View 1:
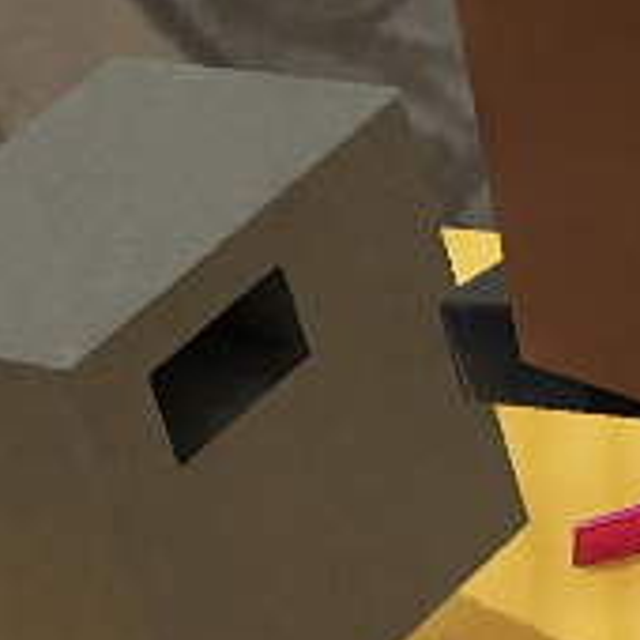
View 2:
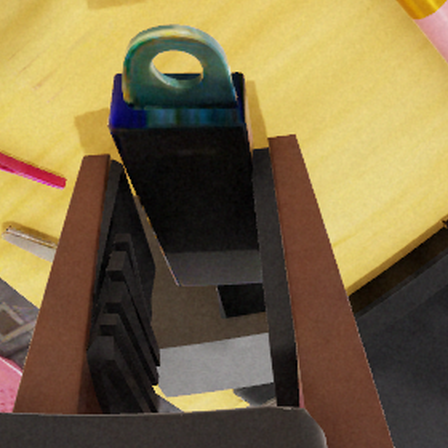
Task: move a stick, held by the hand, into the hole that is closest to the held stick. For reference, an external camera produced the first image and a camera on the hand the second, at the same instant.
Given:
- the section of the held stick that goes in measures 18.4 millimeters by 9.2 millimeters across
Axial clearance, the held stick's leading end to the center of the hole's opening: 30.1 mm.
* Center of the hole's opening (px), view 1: (230, 364)
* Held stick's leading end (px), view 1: (515, 304)
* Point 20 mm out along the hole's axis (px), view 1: (405, 395)
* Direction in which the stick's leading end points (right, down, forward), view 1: [-0.64, -0.03, 0.76]
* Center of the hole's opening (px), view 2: (257, 294)
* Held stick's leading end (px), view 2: (222, 265)
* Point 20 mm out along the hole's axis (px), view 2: (249, 255)
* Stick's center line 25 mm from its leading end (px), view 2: (207, 204)
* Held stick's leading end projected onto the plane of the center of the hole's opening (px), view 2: (238, 324)
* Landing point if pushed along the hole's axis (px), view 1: (246, 263)

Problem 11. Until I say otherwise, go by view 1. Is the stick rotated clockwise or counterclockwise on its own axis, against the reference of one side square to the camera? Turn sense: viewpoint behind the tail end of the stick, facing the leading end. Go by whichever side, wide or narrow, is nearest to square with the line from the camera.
Counterclockwise

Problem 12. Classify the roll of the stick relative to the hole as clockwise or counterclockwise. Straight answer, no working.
Clockwise

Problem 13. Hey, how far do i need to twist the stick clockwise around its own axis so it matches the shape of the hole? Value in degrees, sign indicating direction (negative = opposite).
-7

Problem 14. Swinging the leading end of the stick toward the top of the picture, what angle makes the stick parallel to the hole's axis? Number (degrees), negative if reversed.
3

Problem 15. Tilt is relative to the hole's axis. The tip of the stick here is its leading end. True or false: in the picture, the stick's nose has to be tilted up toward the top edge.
True

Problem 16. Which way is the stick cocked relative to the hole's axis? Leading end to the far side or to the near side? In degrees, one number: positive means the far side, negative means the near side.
4

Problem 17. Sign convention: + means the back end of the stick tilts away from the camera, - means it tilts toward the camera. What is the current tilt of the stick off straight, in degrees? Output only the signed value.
-4

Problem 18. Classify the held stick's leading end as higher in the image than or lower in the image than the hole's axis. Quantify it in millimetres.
Higher, 9 mm

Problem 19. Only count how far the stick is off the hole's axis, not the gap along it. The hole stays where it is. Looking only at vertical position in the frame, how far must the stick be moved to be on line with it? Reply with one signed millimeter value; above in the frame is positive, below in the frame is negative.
-9 mm

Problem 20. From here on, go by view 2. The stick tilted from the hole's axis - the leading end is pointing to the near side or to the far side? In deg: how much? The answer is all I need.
Far side, 5°

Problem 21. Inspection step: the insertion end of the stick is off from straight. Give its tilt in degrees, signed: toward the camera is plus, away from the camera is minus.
-5°
